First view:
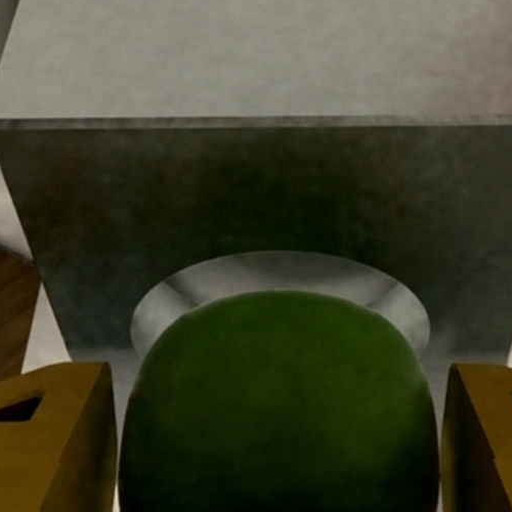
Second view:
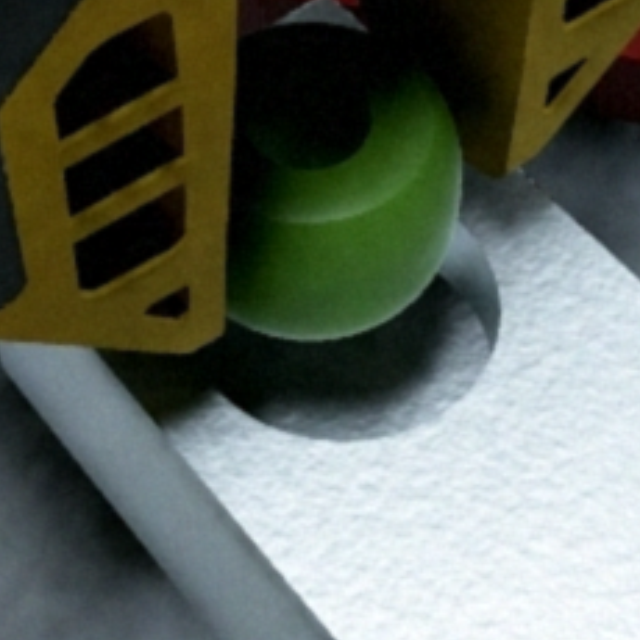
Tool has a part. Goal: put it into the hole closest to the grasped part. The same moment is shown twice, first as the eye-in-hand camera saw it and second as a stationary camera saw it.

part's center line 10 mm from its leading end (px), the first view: (280, 451)
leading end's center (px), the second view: (307, 237)
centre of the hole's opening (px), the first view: (281, 338)
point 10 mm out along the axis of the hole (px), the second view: (339, 245)
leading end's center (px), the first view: (283, 352)
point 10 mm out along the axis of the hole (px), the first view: (279, 427)
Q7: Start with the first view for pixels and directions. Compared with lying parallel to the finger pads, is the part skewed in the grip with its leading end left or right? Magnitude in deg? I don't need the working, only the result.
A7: right, 0.1°
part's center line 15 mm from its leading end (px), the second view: (307, 148)
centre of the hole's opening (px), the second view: (338, 302)
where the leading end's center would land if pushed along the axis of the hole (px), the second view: (307, 264)
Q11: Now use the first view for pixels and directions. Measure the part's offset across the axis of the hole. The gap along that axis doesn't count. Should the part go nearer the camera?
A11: No
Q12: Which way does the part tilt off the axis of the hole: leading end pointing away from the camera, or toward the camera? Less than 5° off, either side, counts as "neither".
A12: neither
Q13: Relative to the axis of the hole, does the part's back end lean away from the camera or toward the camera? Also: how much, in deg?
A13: away, 1.2°
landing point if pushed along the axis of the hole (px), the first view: (283, 310)
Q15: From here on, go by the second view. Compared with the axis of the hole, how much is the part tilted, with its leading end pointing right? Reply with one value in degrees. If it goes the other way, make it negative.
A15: -0.5
